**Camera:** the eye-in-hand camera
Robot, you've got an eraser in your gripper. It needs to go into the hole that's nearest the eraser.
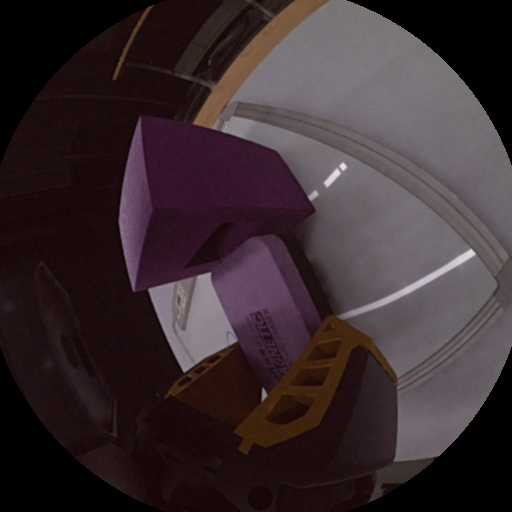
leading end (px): [245, 249]
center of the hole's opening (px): [220, 246]
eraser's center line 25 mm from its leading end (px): [265, 290]
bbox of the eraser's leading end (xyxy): [212, 229, 282, 265]
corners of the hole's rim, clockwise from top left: [221, 222], [265, 220], [219, 260], [183, 268]
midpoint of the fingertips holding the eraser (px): [289, 331]
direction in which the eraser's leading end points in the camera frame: [-0.42, -0.89, 0.18]
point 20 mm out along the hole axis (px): [234, 279]
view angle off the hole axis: 72°
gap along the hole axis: 7.4 mm
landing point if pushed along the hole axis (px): [240, 237]
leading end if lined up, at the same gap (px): [225, 258]
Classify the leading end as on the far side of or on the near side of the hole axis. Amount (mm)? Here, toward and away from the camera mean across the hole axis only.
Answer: 0.9 mm to the far side
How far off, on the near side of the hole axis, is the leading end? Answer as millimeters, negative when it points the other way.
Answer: -0.9
